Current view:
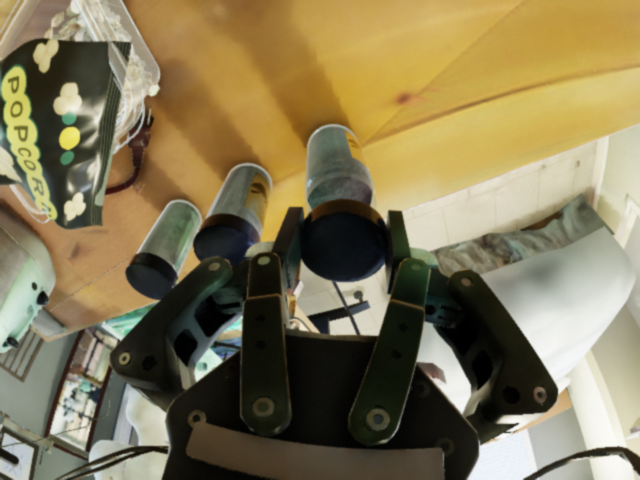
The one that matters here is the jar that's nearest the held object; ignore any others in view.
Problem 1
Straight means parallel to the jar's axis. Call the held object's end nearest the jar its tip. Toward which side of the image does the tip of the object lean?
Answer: Right
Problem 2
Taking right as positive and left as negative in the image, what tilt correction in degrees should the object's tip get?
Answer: -6.7°
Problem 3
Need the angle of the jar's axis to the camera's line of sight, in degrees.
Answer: 32.8
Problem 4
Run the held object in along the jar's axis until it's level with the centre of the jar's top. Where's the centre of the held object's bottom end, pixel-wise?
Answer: (340, 207)
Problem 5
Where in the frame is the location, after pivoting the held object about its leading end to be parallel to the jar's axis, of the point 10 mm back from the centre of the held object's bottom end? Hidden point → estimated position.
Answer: (346, 248)
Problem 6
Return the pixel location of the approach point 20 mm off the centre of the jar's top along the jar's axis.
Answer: (343, 220)
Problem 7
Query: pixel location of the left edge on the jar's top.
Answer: (309, 204)
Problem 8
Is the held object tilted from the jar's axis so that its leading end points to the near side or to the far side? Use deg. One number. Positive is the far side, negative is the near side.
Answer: 2.5
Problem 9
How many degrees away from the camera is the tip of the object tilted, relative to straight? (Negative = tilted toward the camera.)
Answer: 2.5°
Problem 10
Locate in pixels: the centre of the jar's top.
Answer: (340, 199)
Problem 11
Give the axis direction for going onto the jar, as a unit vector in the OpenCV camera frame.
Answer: [-0.02, -0.65, 0.76]
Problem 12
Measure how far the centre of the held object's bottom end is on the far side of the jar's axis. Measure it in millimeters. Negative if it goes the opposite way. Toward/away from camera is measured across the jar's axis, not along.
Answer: 5
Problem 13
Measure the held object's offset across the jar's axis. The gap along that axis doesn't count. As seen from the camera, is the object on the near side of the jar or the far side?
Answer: far
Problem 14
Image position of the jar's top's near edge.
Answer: (336, 171)
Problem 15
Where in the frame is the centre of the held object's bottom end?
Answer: (344, 235)
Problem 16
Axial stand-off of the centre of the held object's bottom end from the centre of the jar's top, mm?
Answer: 26 mm
